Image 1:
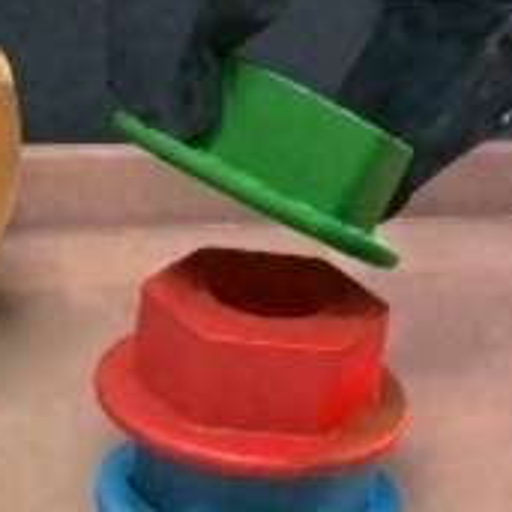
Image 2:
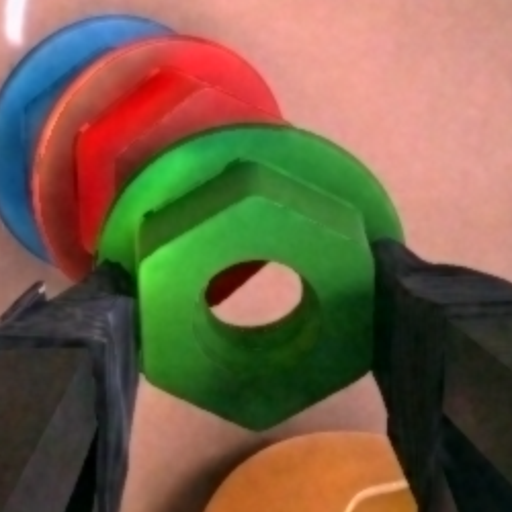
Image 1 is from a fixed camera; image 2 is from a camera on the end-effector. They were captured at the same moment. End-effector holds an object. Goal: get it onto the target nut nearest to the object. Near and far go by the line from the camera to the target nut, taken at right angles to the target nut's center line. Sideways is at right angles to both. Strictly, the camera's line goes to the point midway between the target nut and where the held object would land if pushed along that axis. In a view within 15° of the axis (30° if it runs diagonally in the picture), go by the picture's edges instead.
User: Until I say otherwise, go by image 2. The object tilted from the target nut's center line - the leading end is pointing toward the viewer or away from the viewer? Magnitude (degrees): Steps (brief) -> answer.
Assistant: Leading end at (249, 267)
10 mm back along its center line: (254, 306)
If it were straight, that would be at (296, 296)
The difference has a component of 24.9 px toward the viewer
At about 7.72 px/mm, that's 24.9 / 7.72 = 3.2 mm
Its back end leans asin(3.2 / 10) = 19° that way, so its leading end points away from the viewer
Answer: away, 19 deg

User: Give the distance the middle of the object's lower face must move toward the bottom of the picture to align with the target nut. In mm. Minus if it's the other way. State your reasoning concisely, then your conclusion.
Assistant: Leading end at (249, 267), target nut at (211, 201)
Gap along the axis ≈ 8.4 mm
Pushed straight on, it lands at (213, 245)
Its miss has a component of 37.1 px toward the bottom of the picture
Scale that way ≈ 8.68 px/mm
Offset = 37.1 / 8.68 = 4.3 mm
Answer: -4.3

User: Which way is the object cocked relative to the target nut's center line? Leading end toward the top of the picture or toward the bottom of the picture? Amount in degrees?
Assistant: up, 18 deg

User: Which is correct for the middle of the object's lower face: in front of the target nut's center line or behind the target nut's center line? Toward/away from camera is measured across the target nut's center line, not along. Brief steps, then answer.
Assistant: Image 2: leading end at (249, 267), target nut at (211, 201)
Image 1: leading end at (252, 200), target nut at (268, 291)
Let g be the gap along the axis, d the offset away from image 2's camera, and s the offset downward in image 2
s ≈ 4.3 mm
In image 2 it looks 7.2 mm out along the axis: 0.54 g + 0.84 d - 0.02 s = 7.2
In image 1 it looks 9.5 mm out along the axis: 0.92 g + 0.01 d + 0.4 s = 9.5
Solving: g = 8.4 mm, d = 3.3 mm
Answer: behind
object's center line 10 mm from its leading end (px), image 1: (295, 118)
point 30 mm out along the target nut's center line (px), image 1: (308, 25)
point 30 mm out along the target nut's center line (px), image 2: (358, 282)
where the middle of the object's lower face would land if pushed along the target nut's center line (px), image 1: (241, 271)
